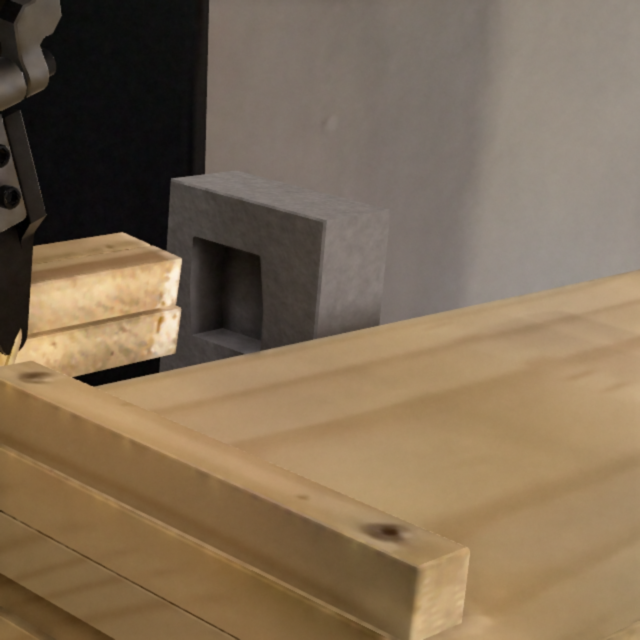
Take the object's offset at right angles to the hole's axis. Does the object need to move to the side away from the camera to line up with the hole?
Yes
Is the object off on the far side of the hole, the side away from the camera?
No
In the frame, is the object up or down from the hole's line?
It's up from the line in the frame.
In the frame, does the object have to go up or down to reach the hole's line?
It has to go down in the frame.
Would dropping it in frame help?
Yes
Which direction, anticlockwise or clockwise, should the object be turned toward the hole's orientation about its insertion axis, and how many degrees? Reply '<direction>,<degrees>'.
anticlockwise,5.4
